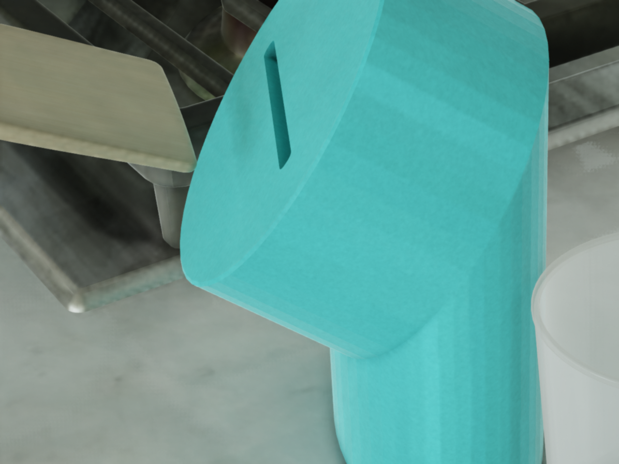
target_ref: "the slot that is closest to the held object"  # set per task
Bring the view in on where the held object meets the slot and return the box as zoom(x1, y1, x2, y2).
zoom(30, 0, 400, 370)
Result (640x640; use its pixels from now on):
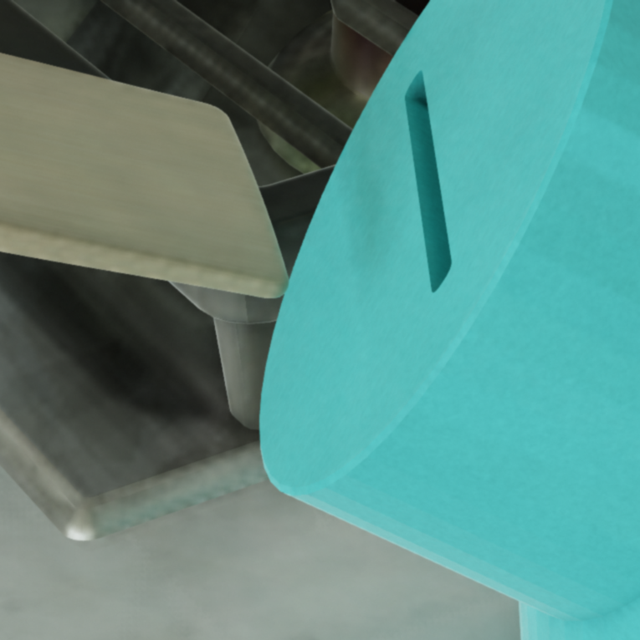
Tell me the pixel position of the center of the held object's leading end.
(261, 201)
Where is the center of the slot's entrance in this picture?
(426, 174)
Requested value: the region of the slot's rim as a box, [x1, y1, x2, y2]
[404, 66, 452, 297]
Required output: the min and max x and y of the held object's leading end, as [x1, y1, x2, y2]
[229, 114, 296, 296]
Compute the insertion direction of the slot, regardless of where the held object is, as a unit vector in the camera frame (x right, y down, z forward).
[0.85, 0.41, 0.33]
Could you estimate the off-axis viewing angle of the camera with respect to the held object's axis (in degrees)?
75 deg
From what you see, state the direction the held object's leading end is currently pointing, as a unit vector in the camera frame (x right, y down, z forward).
[0.92, 0.17, 0.35]
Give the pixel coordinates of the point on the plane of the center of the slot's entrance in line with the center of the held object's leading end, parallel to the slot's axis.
(338, 239)
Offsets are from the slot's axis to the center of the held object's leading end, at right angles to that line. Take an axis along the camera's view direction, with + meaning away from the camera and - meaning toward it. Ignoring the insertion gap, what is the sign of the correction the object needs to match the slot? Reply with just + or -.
-
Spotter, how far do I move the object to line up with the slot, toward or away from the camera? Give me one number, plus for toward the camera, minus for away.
+26.2 mm
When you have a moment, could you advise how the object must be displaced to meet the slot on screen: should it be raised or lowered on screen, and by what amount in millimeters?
Raised, 13.8 mm
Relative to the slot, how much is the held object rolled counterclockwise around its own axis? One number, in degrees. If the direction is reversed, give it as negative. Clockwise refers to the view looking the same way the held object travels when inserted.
4
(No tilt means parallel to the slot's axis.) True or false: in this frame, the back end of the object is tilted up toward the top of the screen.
False
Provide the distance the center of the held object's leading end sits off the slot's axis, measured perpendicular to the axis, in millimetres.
29.6 mm
